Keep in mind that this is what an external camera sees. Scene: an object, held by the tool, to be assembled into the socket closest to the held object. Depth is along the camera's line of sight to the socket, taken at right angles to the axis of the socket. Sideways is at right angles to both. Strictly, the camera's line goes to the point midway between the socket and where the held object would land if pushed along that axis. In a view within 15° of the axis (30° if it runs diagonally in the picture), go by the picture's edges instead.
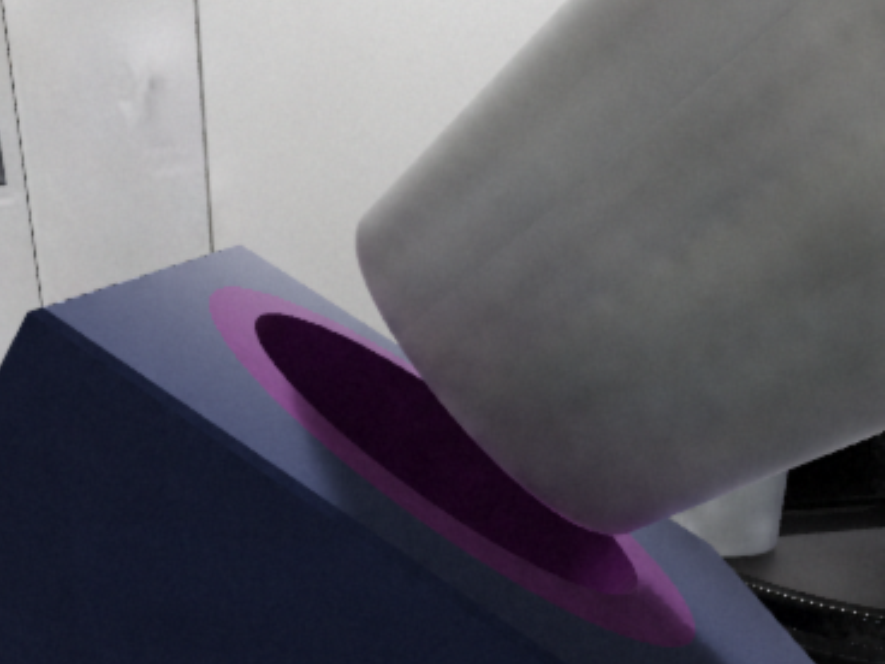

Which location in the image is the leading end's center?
(487, 365)
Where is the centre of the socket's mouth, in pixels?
(436, 432)
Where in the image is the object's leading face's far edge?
(520, 337)
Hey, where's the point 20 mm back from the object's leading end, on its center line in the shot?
(708, 213)
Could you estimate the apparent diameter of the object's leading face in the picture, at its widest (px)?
410
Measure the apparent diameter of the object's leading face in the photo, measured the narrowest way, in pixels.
108
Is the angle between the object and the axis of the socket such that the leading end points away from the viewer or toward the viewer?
away
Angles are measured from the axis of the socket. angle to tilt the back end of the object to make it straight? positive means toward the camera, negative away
-8°
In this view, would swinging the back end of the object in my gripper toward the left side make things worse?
No
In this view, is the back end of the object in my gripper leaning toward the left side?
No
